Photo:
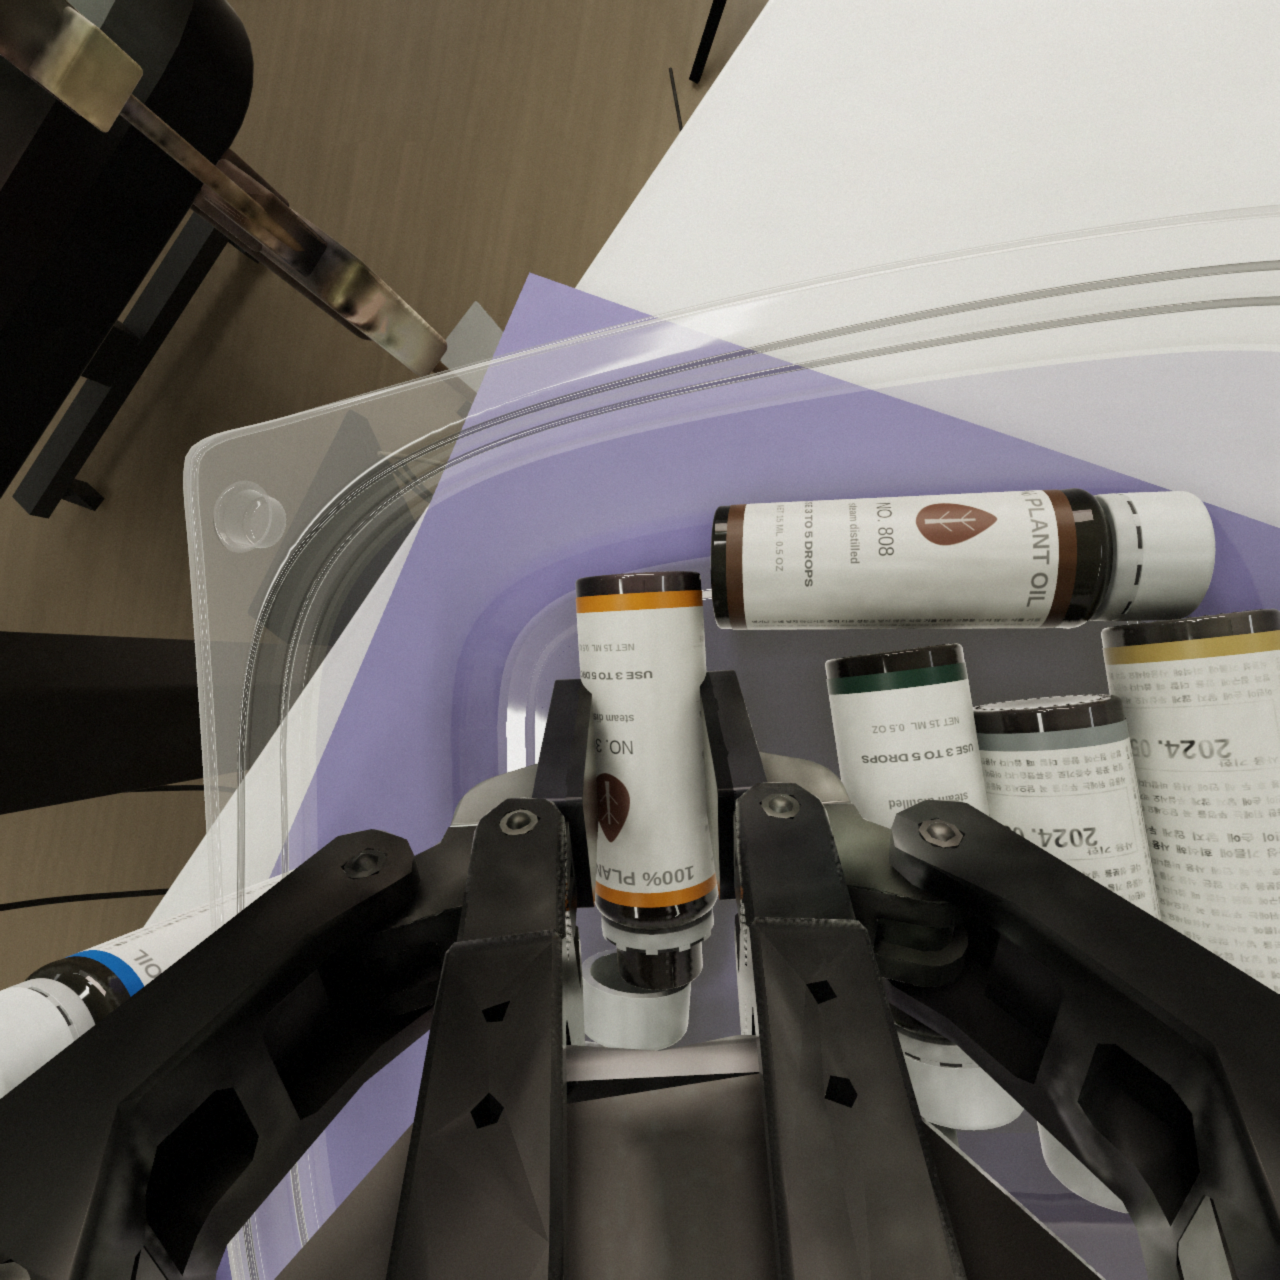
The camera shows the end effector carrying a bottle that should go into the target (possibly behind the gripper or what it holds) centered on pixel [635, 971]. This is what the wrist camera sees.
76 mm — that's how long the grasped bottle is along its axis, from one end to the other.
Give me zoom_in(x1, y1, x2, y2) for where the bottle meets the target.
zoom_in(410, 700, 870, 1160)
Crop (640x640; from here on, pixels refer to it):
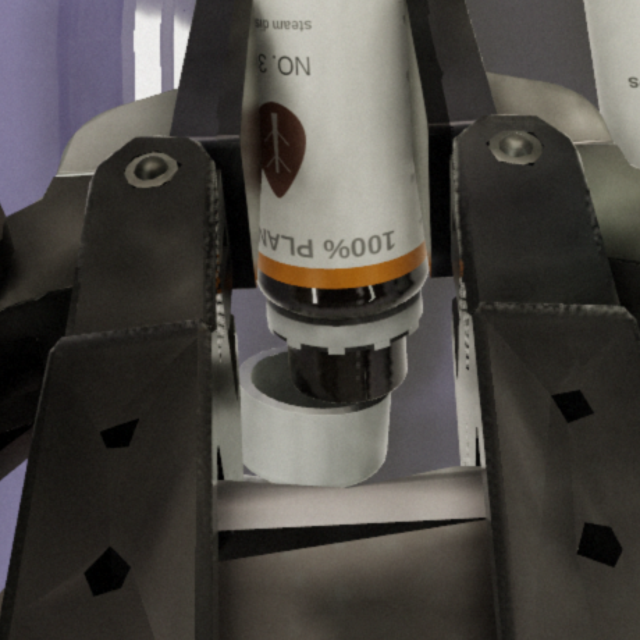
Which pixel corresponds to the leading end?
[348, 372]
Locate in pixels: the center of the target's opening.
[314, 377]
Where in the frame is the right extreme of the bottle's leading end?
[407, 370]
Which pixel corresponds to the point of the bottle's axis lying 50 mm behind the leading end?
[328, 15]
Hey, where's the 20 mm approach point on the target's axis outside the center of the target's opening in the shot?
[323, 233]
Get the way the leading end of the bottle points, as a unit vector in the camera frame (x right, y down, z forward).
[0.06, 1.00, 0.05]
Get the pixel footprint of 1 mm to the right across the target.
7.2
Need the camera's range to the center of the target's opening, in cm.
15.0 cm
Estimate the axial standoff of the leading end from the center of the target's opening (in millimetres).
1 mm
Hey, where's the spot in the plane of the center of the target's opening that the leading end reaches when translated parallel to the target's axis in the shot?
[347, 381]
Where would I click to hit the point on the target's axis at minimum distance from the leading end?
[315, 368]
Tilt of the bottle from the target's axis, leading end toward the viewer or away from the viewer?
away
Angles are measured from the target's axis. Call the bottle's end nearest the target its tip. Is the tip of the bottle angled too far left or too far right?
Too far right
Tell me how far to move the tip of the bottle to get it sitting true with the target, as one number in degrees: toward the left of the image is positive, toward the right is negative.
7°
